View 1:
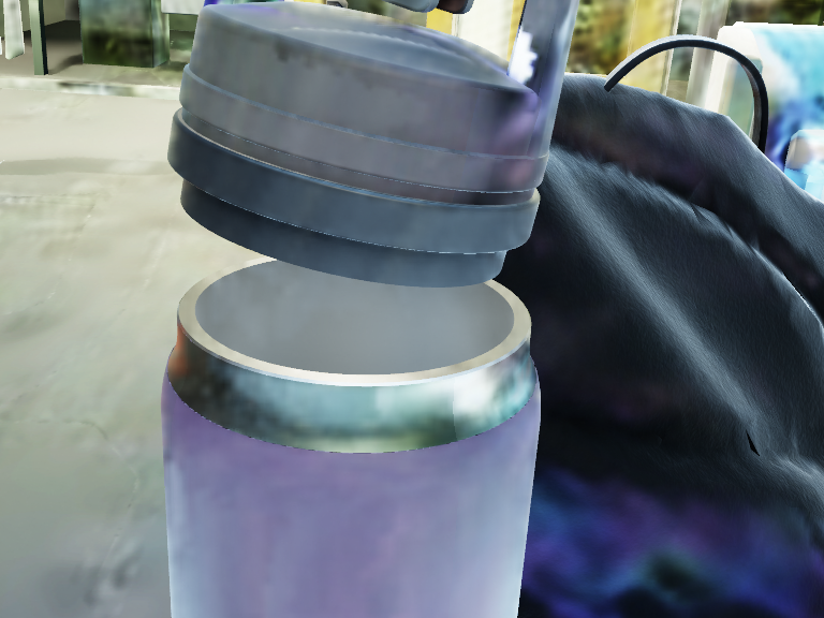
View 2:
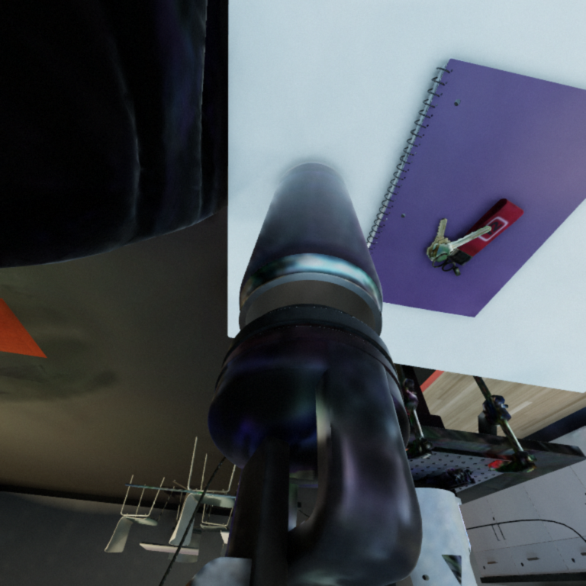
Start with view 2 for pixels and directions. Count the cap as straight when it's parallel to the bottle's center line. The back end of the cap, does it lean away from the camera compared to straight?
No
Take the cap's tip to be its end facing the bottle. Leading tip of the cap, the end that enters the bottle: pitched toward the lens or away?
Away
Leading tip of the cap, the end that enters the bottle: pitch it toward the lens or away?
Toward the lens
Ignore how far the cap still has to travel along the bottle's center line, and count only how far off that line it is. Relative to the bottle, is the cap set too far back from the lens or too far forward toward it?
Too far back from the lens, 3 mm.
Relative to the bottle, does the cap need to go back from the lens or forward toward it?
Forward toward the lens, 3 mm.
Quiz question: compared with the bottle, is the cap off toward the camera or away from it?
Away from it
